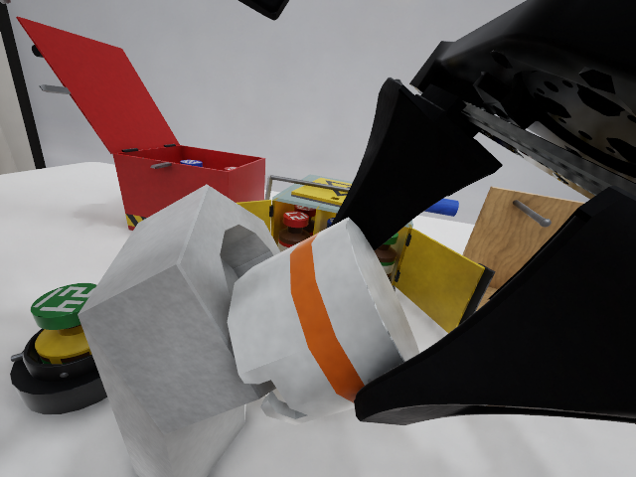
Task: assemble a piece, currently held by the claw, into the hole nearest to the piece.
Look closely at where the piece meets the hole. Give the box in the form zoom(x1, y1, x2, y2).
zoom(100, 97, 480, 477)
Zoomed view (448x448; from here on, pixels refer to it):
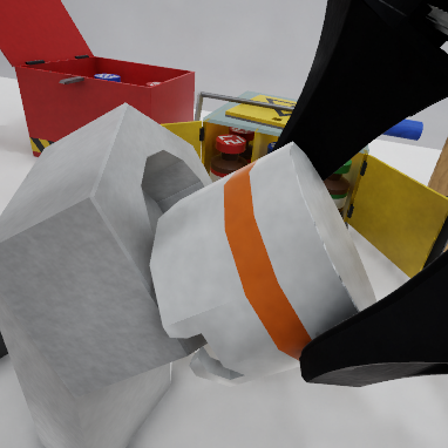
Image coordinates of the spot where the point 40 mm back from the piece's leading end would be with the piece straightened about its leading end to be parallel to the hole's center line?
(315, 238)
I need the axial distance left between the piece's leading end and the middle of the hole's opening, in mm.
8 mm
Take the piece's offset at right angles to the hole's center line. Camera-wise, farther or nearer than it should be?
Nearer
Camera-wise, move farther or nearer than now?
Farther
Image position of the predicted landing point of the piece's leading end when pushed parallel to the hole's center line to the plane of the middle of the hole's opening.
(196, 288)
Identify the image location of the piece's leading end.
(214, 280)
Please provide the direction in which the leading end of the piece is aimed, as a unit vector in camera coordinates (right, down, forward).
[-0.86, 0.44, 0.27]
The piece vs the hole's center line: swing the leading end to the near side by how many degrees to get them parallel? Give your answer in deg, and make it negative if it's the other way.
6
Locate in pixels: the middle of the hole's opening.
(191, 216)
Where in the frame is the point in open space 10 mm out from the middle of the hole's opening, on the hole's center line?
(211, 207)
